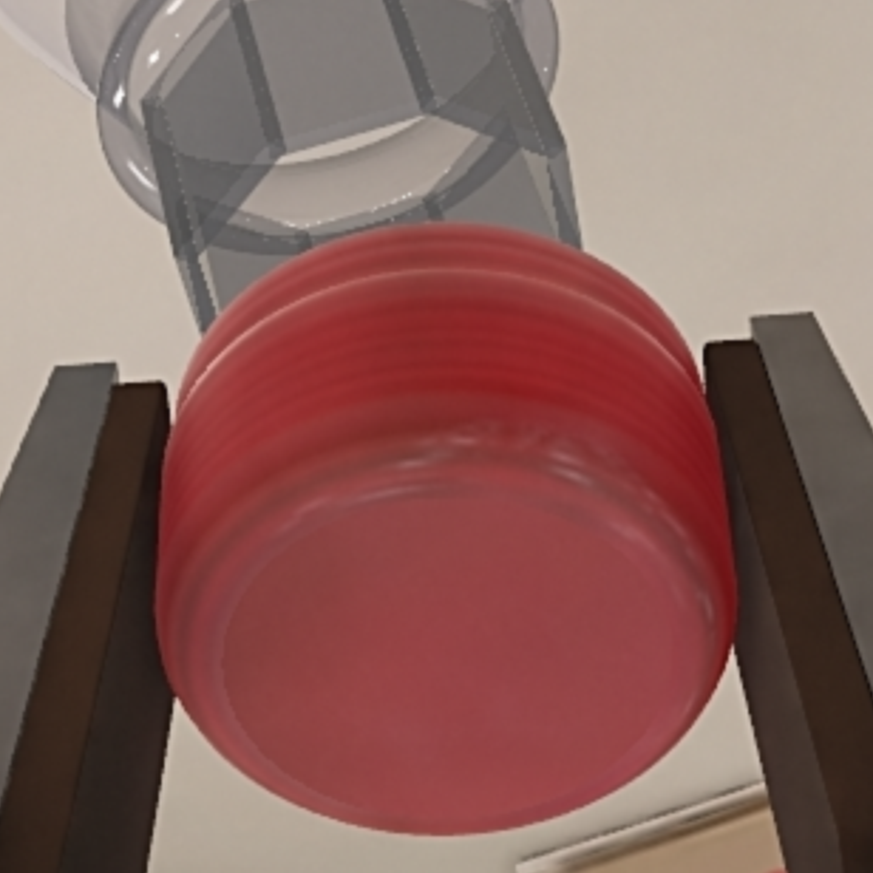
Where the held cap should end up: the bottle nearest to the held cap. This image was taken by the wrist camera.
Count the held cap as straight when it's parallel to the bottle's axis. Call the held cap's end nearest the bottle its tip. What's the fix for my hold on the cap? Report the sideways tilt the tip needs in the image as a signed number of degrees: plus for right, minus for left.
-10.3°

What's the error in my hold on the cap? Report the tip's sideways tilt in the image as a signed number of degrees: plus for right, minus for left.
10.3°

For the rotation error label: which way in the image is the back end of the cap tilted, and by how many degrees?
Left, 10.3°

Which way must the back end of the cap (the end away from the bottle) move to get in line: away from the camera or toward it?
Away from the camera

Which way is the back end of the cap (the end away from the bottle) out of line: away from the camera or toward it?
Toward it

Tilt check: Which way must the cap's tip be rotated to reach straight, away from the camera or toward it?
The tip must be rotated 12.7° toward the camera.

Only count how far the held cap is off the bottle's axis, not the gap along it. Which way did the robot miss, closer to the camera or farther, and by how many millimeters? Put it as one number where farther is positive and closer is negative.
+3 mm

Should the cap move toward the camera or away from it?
toward

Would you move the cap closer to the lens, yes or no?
Yes
